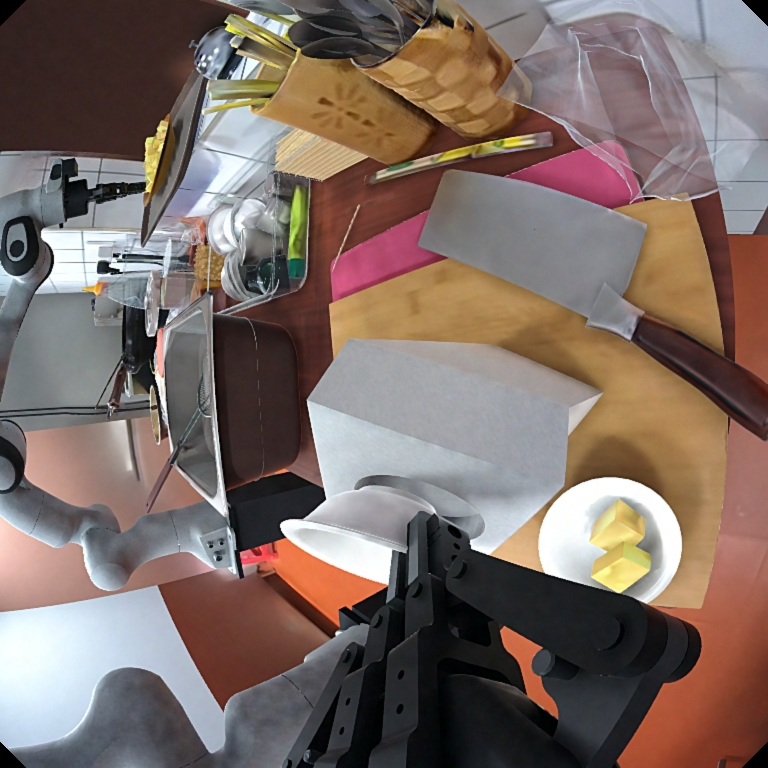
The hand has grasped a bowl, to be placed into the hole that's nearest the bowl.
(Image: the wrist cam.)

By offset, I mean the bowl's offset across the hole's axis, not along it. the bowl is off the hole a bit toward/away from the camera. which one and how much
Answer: toward, 8.0 mm
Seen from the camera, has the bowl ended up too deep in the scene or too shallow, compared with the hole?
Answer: Too shallow
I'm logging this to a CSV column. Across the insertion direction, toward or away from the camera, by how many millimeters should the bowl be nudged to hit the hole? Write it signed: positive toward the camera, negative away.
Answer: -8.0
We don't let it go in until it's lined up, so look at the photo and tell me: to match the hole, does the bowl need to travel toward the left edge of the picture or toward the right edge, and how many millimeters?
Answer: Toward the right edge, 11.6 mm
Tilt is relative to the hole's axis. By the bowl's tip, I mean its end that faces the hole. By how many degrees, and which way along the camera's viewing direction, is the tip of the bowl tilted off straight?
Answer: 2.1° toward the camera
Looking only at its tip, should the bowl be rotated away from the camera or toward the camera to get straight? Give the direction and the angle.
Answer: Away from the camera, 2.1°
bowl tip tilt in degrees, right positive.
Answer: -3.8
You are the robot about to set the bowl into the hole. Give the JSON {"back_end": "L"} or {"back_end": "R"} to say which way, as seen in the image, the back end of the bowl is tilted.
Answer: {"back_end": "R"}
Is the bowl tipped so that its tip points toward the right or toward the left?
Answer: Its tip points toward the left.
